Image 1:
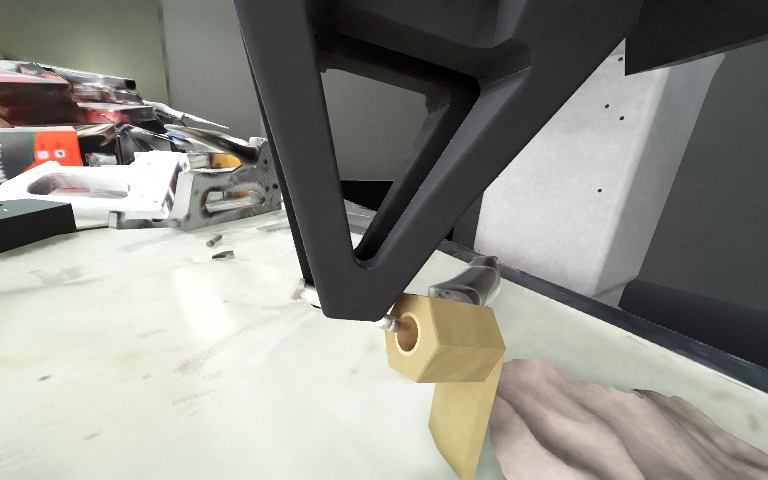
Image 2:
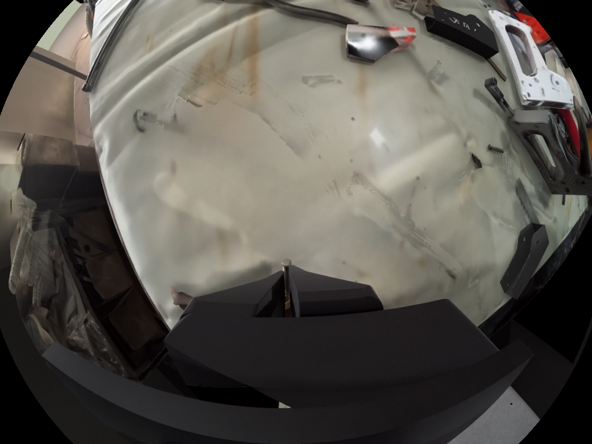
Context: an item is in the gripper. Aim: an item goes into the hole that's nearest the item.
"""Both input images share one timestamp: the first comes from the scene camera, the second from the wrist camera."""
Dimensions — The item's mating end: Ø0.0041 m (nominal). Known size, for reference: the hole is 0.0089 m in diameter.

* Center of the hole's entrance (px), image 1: (407, 333)
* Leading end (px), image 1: (397, 326)
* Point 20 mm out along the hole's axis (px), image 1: (336, 327)
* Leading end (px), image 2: (288, 296)
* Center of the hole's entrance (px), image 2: (282, 298)
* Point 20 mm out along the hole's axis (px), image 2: (272, 274)
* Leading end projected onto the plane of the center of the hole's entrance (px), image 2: (288, 297)
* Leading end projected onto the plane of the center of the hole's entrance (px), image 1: (399, 326)
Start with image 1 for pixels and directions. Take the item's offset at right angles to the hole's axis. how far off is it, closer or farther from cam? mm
farther, 3.4 mm
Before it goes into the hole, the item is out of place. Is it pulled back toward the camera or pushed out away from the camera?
Pushed out
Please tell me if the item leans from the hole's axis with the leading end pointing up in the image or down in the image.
Down
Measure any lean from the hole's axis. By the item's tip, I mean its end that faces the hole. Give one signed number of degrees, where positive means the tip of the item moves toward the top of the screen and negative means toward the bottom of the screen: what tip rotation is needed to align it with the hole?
13
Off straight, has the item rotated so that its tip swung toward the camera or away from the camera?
Toward the camera
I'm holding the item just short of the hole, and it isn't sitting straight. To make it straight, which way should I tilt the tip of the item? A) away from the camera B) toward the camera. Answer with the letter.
A
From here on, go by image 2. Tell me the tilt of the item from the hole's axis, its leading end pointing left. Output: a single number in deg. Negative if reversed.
11
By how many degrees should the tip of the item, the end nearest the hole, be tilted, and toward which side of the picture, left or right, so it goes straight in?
11° to the right
